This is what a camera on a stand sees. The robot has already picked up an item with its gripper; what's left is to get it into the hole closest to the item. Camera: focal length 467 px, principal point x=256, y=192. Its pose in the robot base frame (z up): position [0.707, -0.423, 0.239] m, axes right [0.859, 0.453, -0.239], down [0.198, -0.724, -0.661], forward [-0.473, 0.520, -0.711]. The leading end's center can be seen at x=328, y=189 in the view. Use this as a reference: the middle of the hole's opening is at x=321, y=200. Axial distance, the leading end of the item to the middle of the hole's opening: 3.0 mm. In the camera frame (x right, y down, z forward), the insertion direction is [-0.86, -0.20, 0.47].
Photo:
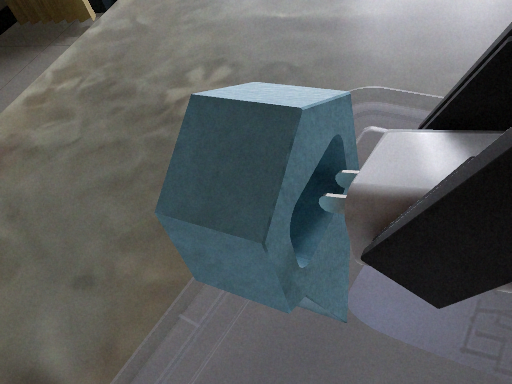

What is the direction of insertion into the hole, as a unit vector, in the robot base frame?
[-1.00, 0.00, 0.00]
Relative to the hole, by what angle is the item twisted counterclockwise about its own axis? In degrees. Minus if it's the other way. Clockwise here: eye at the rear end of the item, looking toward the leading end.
-9.7
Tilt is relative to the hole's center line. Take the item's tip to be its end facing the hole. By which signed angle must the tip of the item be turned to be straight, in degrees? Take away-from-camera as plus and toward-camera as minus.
-7.2°
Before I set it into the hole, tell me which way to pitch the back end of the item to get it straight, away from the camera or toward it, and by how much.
Away from the camera by 7.2°
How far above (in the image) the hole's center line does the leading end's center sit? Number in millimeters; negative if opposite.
3.7
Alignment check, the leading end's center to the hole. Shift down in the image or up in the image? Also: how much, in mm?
down, 3.7 mm
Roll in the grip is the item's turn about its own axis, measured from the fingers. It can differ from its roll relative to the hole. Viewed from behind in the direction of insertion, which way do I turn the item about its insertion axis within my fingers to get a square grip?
Anticlockwise
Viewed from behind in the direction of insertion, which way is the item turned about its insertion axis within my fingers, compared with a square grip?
Clockwise
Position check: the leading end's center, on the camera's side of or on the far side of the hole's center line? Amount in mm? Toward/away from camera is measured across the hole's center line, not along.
camera's side, 4.2 mm
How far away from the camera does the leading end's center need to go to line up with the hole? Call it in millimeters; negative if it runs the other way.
4.2
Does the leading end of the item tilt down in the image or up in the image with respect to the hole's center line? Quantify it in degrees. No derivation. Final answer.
down, 5.6°
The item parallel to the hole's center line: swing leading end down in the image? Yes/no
no
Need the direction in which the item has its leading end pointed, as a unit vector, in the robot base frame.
[-0.99, 0.00, -0.16]
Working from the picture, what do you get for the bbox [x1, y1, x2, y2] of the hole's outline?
[289, 134, 346, 267]
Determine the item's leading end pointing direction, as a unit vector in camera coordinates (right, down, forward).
[-0.81, -0.09, 0.58]
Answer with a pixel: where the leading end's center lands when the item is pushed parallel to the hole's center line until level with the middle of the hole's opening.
x=319, y=188
